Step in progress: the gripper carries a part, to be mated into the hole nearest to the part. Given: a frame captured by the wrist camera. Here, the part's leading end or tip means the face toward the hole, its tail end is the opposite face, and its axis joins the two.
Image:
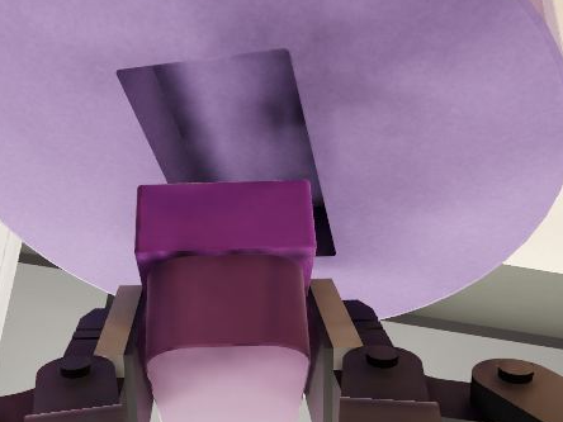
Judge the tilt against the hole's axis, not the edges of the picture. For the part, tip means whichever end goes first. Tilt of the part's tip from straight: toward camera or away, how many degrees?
Toward, 5°

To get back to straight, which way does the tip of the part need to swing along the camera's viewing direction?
Away from the camera

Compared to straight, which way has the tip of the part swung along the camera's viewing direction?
Toward the camera

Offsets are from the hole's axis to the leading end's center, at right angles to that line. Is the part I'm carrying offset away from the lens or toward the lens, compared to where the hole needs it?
It's offset away from the lens.

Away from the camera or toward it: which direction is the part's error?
Away from the camera.

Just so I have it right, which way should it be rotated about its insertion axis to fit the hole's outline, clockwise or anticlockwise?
Anticlockwise

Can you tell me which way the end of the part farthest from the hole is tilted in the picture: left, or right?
Right

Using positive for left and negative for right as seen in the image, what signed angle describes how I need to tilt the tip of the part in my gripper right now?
-10°
